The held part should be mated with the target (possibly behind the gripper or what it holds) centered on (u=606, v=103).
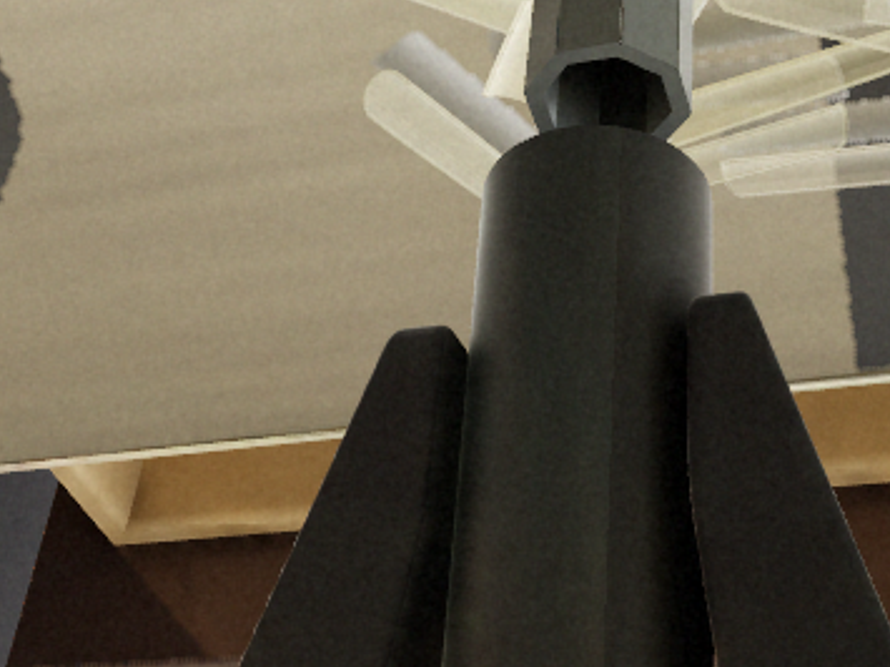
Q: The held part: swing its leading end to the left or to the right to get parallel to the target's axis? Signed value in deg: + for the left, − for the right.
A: -1
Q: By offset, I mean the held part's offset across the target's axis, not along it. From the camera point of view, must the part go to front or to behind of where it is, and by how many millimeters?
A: To front, 2 mm
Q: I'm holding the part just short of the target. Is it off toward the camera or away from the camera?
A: It's off away from the camera.
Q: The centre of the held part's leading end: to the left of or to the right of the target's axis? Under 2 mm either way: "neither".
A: neither
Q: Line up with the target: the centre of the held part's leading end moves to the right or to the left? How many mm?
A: 0 mm
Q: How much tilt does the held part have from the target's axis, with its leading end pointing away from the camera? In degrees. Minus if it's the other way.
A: -1
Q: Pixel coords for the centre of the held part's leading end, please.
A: [596, 203]
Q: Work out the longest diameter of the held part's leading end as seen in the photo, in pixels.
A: 230
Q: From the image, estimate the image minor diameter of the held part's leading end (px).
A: 150
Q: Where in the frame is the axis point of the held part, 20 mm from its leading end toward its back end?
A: [586, 425]
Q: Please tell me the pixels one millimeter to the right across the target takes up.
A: 13.1
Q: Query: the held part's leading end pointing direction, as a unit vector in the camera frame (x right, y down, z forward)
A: [0.13, -0.75, 0.65]
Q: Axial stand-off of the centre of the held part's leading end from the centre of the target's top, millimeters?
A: 8 mm
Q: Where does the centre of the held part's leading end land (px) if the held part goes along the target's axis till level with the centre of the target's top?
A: [600, 123]
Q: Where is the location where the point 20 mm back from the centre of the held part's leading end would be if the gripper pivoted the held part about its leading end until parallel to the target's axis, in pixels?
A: [583, 423]
